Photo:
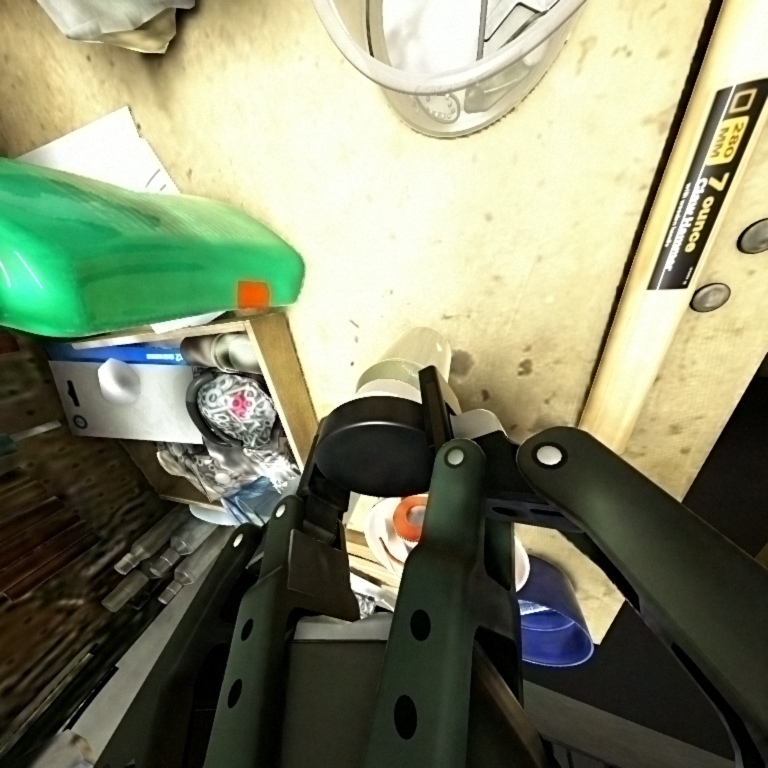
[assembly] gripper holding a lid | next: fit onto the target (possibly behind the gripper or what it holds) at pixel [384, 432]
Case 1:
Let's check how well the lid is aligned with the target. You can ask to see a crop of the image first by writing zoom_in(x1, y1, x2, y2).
zoom_in(250, 370, 490, 610)
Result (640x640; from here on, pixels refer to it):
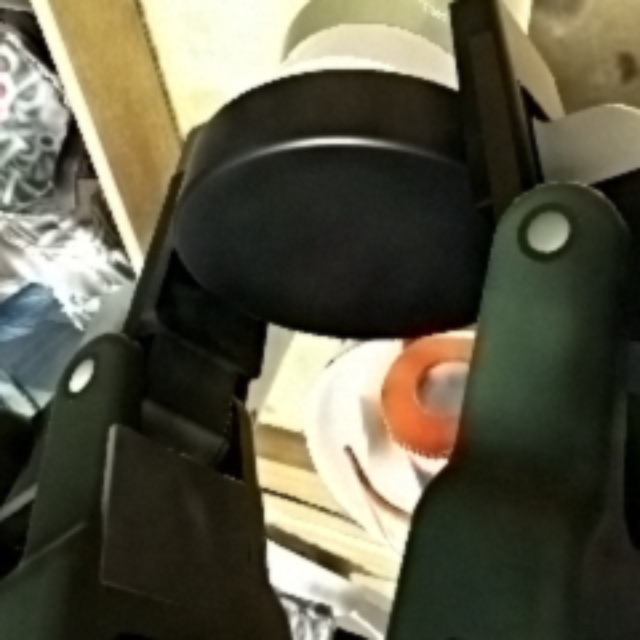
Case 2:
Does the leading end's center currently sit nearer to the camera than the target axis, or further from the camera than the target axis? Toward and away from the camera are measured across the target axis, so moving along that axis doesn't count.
nearer
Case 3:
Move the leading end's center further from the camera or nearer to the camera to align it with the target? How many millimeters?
4.2 mm further
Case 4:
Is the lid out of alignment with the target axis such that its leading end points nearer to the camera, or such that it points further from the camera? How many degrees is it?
10° nearer
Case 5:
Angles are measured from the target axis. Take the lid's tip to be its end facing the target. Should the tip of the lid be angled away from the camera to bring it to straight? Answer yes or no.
yes
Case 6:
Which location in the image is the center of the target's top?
(358, 166)
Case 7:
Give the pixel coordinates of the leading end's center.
(360, 189)
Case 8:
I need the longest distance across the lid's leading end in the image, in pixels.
344
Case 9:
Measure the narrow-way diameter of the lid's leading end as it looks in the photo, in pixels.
208
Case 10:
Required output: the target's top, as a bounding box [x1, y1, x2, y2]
[244, 55, 484, 261]
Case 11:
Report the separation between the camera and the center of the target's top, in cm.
10.8 cm
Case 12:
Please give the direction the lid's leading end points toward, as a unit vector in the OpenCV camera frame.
[0.06, -0.66, 0.75]
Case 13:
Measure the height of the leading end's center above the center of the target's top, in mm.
9.3
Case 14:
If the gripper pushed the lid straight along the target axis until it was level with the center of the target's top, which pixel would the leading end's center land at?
(376, 152)
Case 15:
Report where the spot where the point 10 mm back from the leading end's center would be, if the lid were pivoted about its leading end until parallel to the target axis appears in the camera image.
(339, 236)
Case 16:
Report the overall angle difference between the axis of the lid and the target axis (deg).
19
